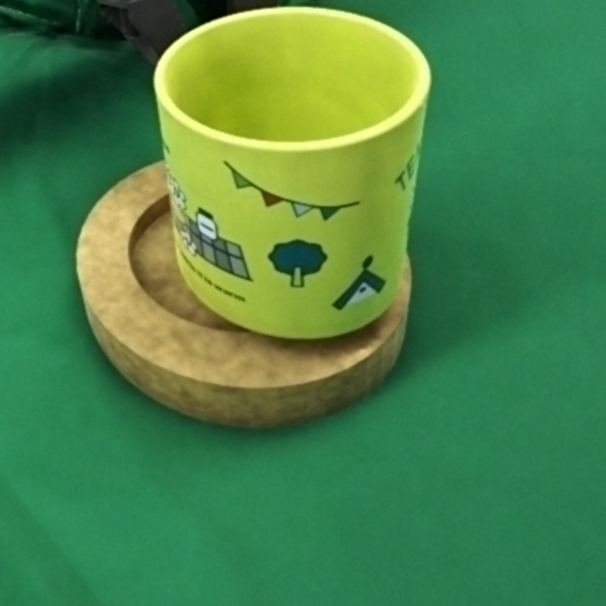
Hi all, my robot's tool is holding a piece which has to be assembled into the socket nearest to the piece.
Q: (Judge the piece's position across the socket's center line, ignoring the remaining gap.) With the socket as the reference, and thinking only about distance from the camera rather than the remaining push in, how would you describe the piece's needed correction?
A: Further from the camera

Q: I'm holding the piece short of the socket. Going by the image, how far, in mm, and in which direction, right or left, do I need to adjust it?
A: 21.1 mm, left

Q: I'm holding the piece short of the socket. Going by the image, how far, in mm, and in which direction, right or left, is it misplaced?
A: 21.1 mm, right
